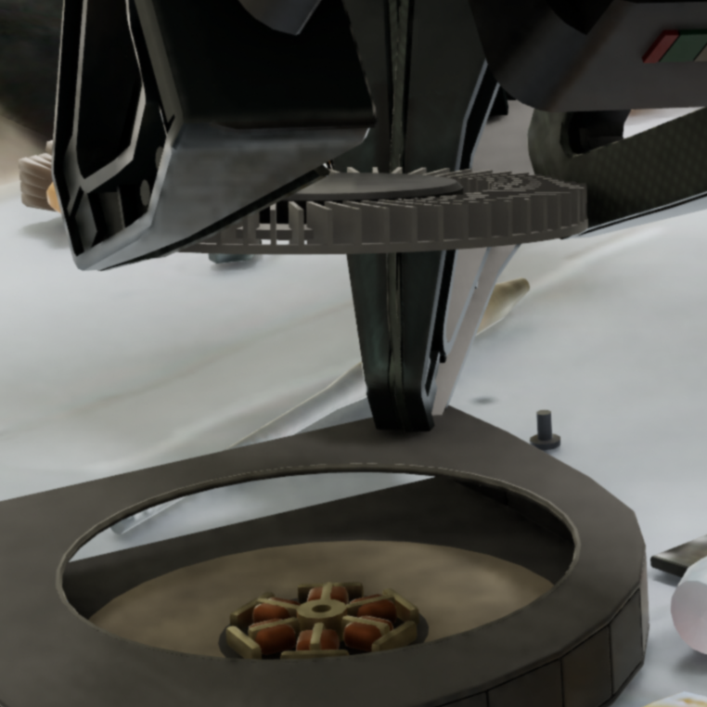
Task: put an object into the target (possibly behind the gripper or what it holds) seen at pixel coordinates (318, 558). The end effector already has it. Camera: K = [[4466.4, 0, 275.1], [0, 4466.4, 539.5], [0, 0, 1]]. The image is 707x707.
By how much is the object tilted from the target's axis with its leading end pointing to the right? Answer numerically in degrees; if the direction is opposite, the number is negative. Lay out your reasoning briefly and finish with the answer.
Leading end at [327, 229]
10 mm back along its center line: [326, 141]
If it were straight, that would be at [321, 145]
The difference has a component of 5.3 px to the right
At about 8.84 px/mm, that's 5.3 / 8.84 = 0.6 mm
Its top leans asin(0.6 / 10) = 3° that way, so its leading end points to the left
=> -3
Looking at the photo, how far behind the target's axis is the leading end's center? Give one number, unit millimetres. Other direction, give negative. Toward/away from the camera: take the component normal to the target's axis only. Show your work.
Leading end at [327, 229], target at [318, 558]
Gap along the axis ≈ 40.9 mm
Pushed straight in, it lands at [351, 561]
Its miss has a component of 5.2 px toward the viewer
Scale that way ≈ 3.21 px/mm
Offset = 5.2 / 3.21 = 1.6 mm
=> -1.6
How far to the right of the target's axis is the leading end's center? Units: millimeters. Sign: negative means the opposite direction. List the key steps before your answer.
Leading end at [327, 229], target at [318, 558]
Gap along the axis ≈ 40.9 mm
Pushed straight in, it lands at [351, 561]
Its miss has a component of 32.8 px to the right
Scale that way ≈ 8.52 px/mm
Offset = 32.8 / 8.52 = 3.8 mm
=> 3.8
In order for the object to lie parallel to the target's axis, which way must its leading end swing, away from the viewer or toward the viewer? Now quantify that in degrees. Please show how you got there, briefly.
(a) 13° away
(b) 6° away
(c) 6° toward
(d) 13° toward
If it were straight, the object would be seen about 72° from end-on
It's seen about 85° from end-on
Its top leans 85 - 72 = 13° away from the viewer, so its leading end points toward the viewer
=> a
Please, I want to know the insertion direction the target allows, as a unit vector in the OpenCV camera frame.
[0.07, 0.93, 0.37]
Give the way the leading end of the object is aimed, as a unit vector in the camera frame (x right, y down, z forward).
[0.01, 0.99, 0.16]
